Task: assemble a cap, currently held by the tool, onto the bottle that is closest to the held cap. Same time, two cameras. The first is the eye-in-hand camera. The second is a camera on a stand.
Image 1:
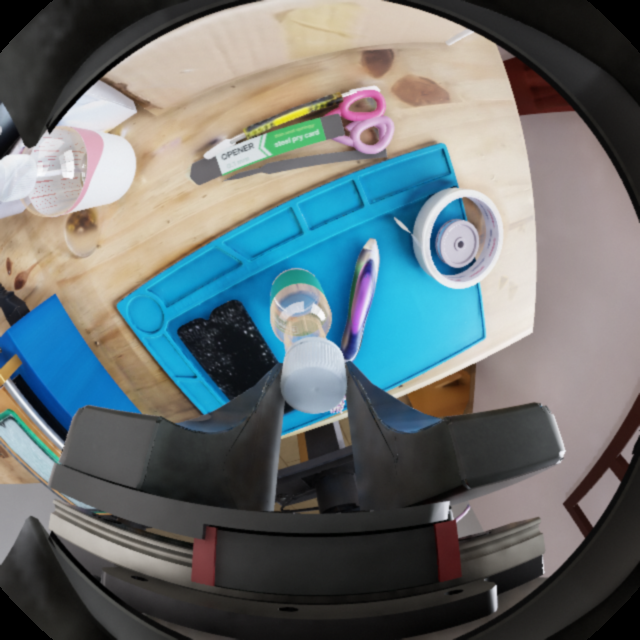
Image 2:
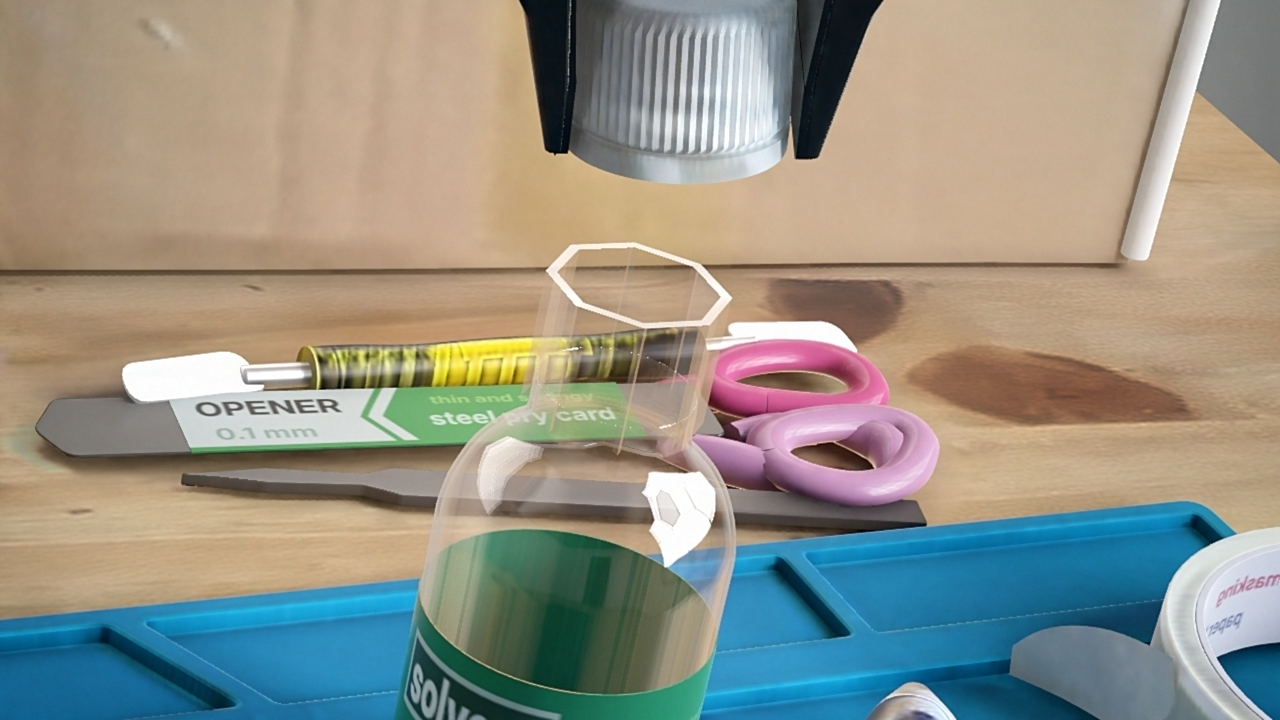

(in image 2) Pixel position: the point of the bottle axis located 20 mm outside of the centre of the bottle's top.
(666, 157)

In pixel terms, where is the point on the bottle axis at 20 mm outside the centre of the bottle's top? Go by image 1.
(311, 369)

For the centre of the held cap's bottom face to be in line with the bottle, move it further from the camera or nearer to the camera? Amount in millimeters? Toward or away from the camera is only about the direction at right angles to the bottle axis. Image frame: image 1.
further, 4.7 mm

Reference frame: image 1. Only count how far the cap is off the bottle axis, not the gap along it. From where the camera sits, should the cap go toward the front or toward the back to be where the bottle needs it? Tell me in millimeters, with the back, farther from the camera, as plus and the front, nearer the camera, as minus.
+4.7 mm

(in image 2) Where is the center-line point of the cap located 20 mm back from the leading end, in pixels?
(682, 4)

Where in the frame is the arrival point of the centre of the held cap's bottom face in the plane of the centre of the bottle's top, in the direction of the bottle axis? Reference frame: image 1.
(309, 342)

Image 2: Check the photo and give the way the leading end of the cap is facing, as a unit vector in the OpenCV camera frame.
[-0.05, 0.89, 0.45]

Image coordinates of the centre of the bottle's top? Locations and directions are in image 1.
(307, 349)

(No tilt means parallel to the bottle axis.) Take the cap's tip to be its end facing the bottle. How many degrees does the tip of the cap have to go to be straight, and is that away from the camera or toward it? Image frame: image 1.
3°, toward the camera

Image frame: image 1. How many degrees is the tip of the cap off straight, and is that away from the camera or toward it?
3°, away from the camera

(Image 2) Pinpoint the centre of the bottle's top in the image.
(639, 284)

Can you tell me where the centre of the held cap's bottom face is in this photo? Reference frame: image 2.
(674, 138)

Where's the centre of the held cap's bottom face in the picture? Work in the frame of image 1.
(314, 362)

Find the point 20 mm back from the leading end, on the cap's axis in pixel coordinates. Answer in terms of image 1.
(313, 386)

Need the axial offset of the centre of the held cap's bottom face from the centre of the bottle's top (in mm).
20.8 mm

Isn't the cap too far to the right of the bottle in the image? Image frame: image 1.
Yes

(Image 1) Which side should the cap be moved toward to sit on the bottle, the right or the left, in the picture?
left

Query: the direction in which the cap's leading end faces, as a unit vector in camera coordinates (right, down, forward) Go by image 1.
[-0.01, -0.43, 0.90]

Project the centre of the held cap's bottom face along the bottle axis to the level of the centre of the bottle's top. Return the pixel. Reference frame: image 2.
(646, 269)
